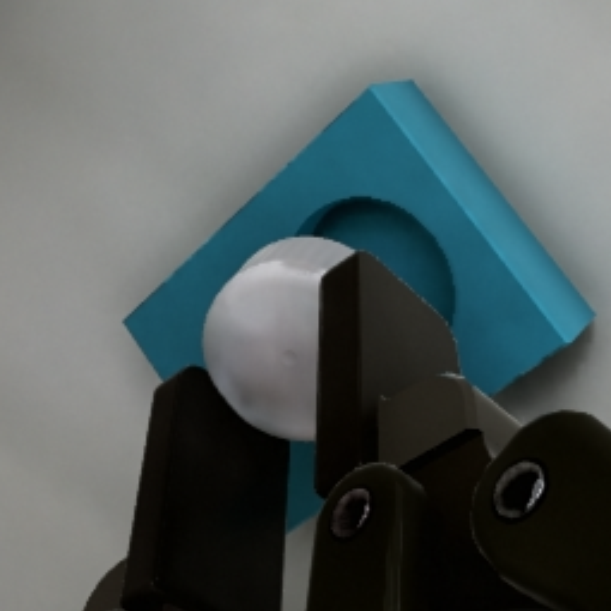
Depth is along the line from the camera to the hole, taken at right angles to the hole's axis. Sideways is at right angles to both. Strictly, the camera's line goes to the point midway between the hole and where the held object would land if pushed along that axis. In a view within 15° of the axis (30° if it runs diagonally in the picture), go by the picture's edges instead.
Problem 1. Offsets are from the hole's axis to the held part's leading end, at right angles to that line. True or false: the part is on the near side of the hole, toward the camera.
True
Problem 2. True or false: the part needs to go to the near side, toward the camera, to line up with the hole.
False
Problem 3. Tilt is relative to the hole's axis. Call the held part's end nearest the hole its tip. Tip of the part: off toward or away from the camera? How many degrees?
Away, 6°
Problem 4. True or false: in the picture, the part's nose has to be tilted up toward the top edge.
False
